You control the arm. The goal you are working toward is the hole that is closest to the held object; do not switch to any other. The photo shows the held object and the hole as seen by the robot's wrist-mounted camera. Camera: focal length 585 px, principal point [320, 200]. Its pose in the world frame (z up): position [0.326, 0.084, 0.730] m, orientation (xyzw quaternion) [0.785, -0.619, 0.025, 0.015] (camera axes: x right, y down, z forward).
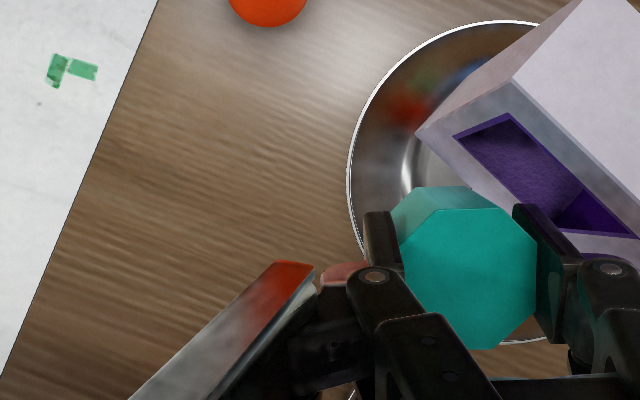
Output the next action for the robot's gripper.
Tilt the held object's tail end 4 degrees right and 10 degrees toward the camera, pivoting on its leading end. Roll it 3 degrees counterclockwise, as seen from its tail end. Then slide it straight in.

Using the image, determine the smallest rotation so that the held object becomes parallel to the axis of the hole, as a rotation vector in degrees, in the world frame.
[5, 9, 1]

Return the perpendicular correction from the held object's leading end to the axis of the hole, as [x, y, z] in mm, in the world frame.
[-0.2, -0.4, 0.3]

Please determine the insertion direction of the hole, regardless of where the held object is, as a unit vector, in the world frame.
[0.87, -0.49, 0.00]

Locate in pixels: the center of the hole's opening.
[532, 180]

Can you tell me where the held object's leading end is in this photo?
[500, 213]

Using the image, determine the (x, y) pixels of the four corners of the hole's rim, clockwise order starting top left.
[457, 139], [510, 118], [630, 234], [549, 227]

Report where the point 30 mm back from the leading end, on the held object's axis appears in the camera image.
[424, 286]

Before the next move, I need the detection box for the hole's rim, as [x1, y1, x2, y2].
[457, 118, 630, 234]

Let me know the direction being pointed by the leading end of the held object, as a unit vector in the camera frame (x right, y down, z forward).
[0.69, -0.71, -0.13]

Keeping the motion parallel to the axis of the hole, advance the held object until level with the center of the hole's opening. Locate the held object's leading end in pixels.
[531, 179]

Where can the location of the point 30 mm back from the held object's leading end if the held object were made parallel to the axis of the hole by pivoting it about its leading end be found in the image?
[428, 291]
